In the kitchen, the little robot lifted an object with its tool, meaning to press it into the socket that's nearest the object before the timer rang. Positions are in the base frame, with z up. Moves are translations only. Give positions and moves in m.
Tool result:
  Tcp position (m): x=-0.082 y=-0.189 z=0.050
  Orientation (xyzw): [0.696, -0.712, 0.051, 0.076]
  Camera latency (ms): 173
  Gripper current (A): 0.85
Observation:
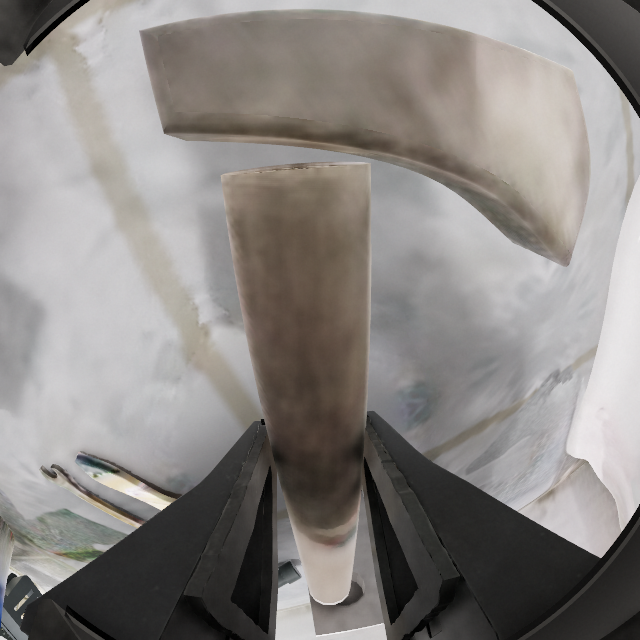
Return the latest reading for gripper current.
0.85 A
